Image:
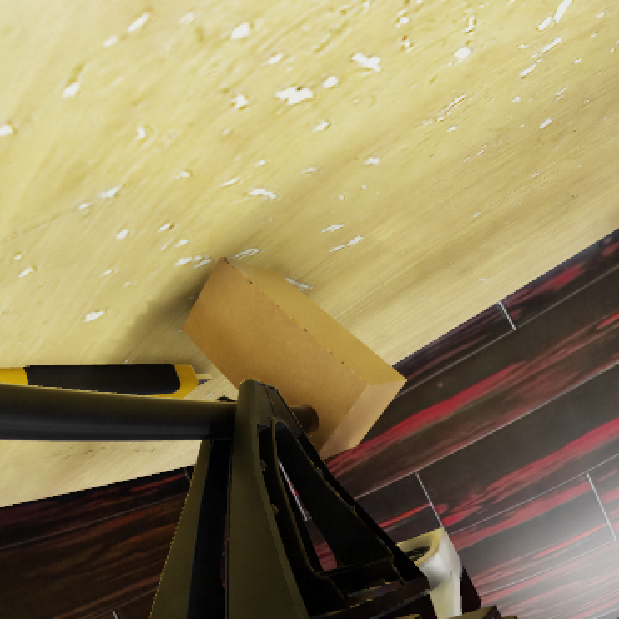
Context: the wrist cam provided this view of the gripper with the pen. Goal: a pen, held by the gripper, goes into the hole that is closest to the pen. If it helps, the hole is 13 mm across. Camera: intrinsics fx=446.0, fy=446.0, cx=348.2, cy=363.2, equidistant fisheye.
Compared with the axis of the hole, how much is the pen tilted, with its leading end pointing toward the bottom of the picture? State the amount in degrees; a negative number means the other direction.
+7
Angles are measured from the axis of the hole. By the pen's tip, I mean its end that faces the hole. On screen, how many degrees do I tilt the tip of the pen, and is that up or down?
7°, up
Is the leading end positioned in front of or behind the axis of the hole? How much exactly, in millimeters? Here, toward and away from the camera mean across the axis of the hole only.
In front, 1 mm
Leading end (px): (300, 421)
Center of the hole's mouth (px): (304, 421)
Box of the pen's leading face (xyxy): [288, 406, 313, 436]
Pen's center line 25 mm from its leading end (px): (257, 421)
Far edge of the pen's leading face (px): (288, 424)
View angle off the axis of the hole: 32 deg
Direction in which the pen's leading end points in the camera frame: [0.46, 0.11, 0.88]
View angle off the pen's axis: 33 deg
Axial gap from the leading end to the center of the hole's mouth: 4 mm
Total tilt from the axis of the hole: 7 deg
